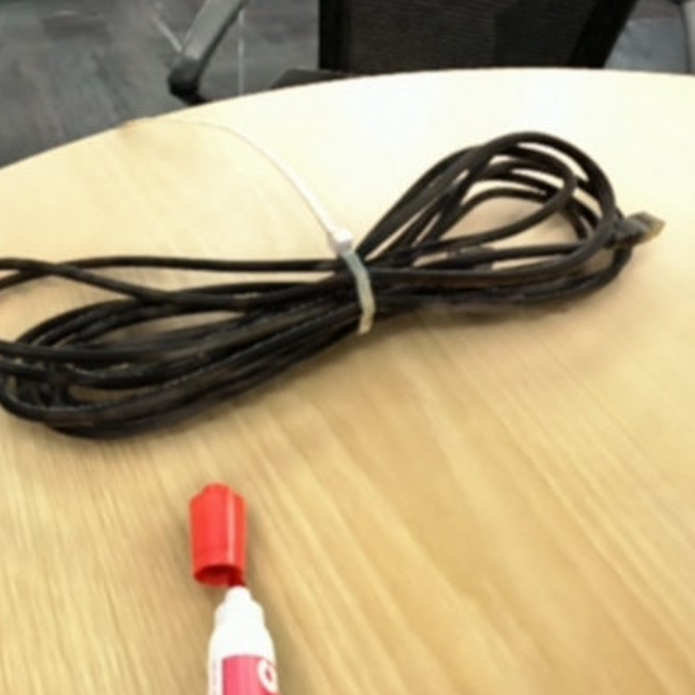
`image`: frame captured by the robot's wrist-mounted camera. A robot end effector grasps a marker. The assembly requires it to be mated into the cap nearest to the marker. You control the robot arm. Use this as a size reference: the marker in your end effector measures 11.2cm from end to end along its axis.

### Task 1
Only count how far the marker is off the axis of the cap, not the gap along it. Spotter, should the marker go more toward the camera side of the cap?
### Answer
No
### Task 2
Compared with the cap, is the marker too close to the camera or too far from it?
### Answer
Too close
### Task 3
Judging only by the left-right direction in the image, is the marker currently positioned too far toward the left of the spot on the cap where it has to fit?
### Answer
No
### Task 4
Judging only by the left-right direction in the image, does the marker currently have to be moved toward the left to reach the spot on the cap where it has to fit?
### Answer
Yes
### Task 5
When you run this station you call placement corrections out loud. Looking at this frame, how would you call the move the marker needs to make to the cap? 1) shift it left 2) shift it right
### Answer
1
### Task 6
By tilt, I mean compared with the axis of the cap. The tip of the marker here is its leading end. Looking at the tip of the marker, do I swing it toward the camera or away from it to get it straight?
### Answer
Toward
